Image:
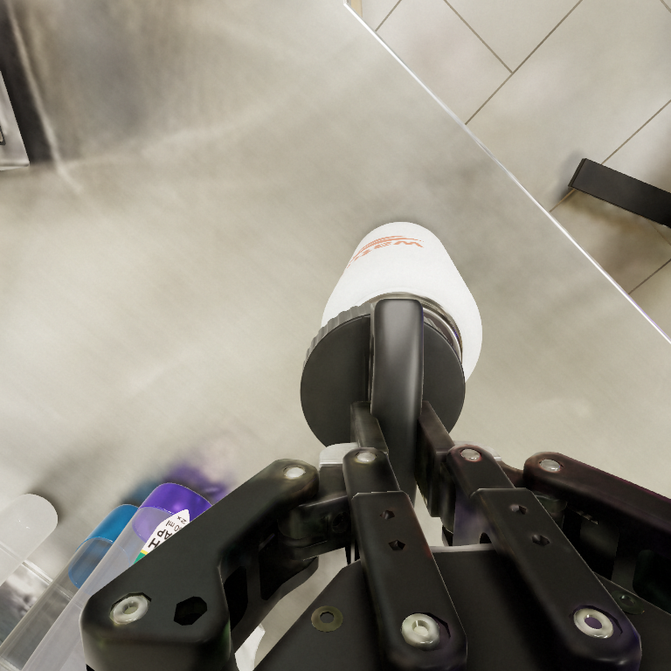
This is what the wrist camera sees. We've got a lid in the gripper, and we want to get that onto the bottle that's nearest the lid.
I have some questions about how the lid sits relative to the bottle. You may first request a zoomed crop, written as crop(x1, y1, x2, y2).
crop(270, 240, 530, 500)
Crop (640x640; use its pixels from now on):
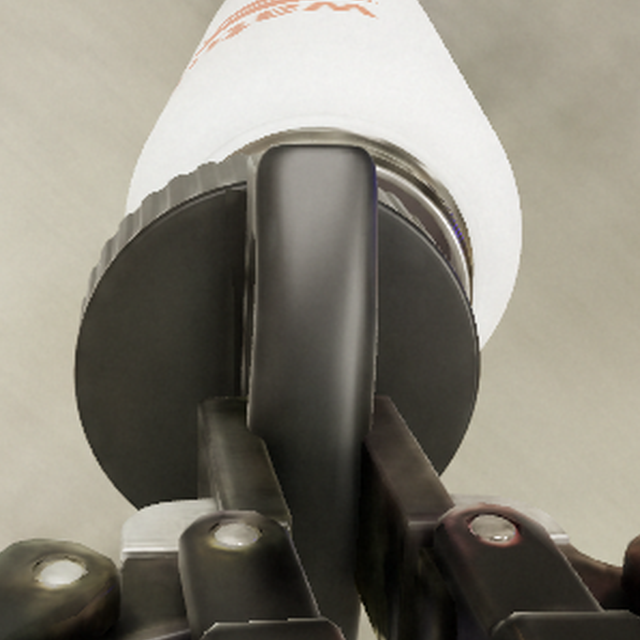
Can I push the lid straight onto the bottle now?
Not yet. Tilt the lid's back end 7° left and 3° farther from the camera, pivoting on its leading end. Shift the lid 9.6 mm right. Then slide it straight on.
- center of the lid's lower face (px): (266, 335)
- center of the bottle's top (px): (318, 300)
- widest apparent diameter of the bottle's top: 300 px
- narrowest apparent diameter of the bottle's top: 276 px
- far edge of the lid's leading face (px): (260, 506)
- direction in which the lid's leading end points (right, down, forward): [-0.01, -0.27, 0.96]
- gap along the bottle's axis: 21.8 mm
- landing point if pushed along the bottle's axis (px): (270, 292)
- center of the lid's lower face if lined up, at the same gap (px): (318, 344)
